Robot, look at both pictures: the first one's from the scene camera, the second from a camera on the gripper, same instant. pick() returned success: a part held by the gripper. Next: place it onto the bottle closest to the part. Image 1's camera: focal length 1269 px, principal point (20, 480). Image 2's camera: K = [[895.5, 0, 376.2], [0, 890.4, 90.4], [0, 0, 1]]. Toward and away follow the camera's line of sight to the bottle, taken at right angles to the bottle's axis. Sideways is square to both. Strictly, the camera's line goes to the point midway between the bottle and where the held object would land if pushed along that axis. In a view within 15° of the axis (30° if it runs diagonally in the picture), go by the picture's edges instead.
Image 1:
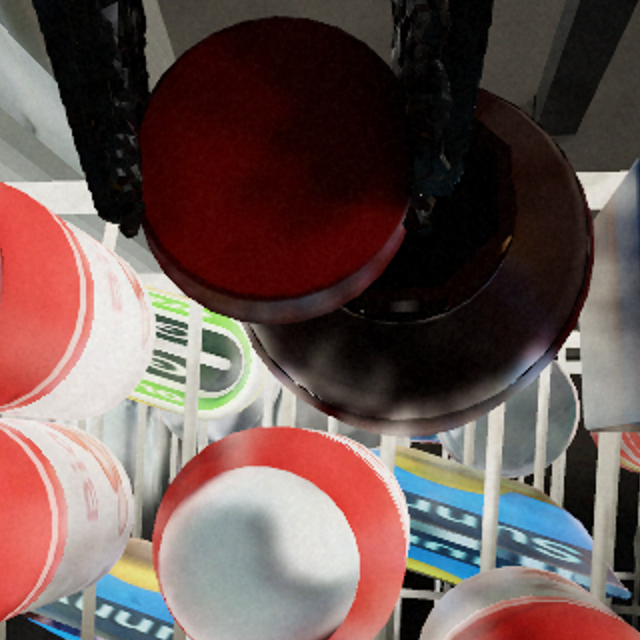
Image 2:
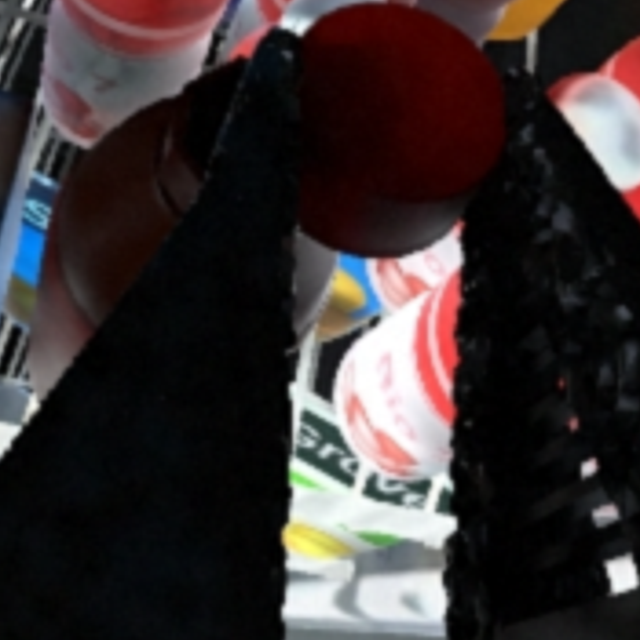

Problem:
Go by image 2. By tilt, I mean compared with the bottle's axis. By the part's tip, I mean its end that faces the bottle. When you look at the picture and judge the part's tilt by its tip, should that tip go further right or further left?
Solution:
The tip should go further left.
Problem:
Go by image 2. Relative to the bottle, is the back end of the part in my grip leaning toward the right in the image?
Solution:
No
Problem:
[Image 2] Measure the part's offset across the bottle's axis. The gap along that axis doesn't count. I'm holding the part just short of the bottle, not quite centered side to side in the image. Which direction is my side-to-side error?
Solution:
Rightward.
